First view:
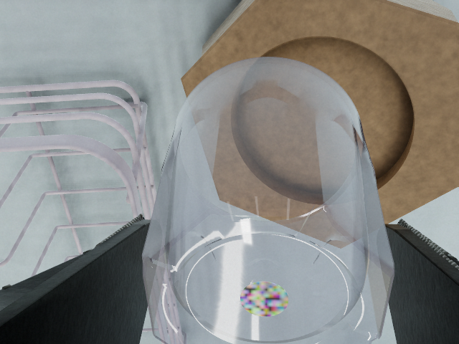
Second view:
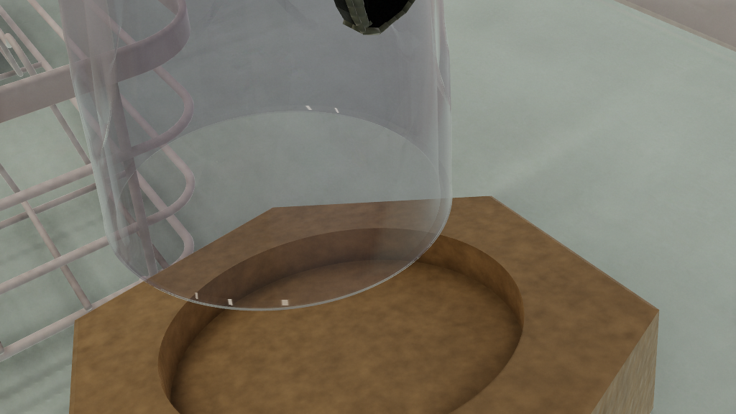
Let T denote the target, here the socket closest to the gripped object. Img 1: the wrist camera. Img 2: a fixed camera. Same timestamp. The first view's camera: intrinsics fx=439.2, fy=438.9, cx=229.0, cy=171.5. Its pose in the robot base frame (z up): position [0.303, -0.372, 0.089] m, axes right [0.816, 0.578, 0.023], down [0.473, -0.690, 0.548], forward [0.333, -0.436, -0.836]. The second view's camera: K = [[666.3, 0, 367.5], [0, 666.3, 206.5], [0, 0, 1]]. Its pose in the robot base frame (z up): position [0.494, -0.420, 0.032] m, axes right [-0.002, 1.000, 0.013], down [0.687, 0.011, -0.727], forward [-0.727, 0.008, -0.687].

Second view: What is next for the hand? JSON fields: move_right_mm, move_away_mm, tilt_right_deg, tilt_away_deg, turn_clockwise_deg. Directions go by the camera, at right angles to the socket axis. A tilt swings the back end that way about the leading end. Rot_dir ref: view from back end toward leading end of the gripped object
{"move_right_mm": 7.9, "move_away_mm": -15.7, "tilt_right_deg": -5, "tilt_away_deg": 12, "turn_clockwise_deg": 0}
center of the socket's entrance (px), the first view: (316, 128)
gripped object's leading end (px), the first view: (266, 148)
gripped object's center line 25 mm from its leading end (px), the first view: (266, 178)
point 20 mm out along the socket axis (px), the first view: (309, 146)
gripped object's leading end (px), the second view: (282, 192)
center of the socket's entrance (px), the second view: (339, 313)
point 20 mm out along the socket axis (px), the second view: (326, 240)
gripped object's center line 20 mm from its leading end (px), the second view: (274, 119)
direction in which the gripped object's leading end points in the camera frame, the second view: [0.01, 0.80, 0.60]
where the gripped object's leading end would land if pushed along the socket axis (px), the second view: (301, 286)
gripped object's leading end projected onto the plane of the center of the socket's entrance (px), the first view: (280, 125)
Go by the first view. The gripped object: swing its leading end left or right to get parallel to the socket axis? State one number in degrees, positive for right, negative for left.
+13
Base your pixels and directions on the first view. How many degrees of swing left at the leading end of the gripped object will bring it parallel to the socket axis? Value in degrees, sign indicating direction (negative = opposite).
-13
